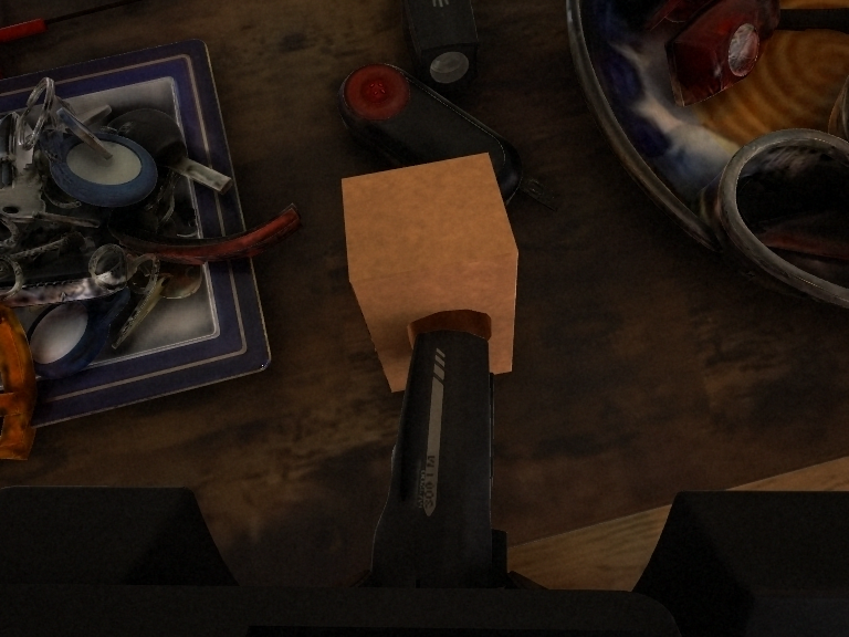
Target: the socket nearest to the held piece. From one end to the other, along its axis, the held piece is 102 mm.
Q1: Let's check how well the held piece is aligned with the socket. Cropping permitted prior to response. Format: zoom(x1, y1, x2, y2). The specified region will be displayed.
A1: zoom(190, 210, 590, 610)
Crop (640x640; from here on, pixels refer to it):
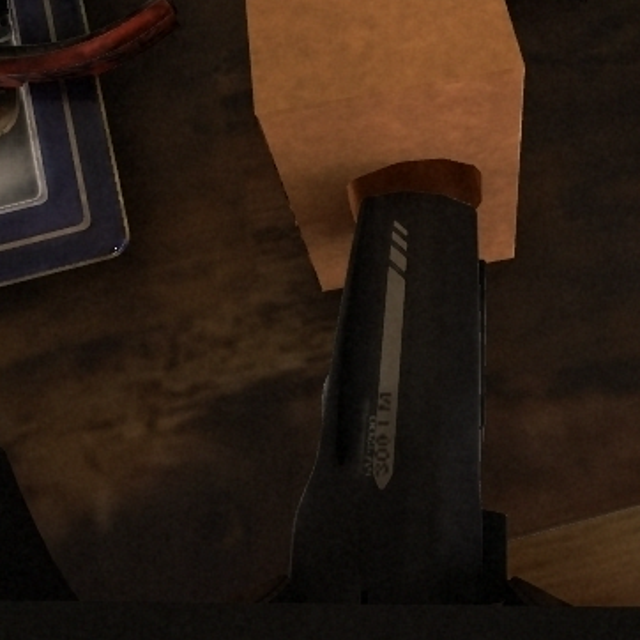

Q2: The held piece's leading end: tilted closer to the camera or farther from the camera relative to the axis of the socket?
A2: closer
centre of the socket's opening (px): (412, 199)
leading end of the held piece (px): (417, 215)
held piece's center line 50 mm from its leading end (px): (403, 453)
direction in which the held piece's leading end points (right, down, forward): [0.08, -0.87, 0.49]
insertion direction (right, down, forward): [-0.14, -0.83, 0.55]
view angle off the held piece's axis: 64°
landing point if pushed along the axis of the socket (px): (414, 197)
